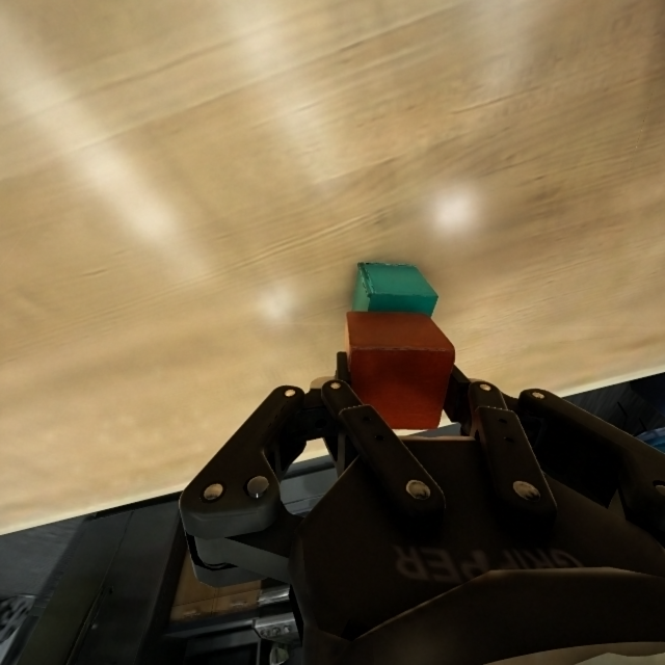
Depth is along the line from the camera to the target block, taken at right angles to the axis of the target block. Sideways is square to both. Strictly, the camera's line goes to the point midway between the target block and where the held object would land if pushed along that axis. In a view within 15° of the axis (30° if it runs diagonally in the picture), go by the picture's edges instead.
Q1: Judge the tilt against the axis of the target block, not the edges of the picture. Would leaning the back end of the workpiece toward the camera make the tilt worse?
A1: Yes
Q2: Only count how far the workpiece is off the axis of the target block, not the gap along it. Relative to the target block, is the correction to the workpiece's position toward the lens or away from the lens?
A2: Toward the lens
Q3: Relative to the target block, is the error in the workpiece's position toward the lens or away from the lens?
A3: Away from the lens
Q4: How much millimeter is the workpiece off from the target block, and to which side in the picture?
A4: 14.4 mm to the left
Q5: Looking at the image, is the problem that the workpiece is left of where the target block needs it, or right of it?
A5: It's left of it.
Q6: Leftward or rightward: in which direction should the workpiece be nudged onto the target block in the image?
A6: Rightward
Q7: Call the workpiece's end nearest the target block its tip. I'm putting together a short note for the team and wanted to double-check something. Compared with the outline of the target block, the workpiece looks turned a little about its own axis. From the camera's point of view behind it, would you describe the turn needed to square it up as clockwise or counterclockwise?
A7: Clockwise
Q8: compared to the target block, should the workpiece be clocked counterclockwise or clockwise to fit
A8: clockwise
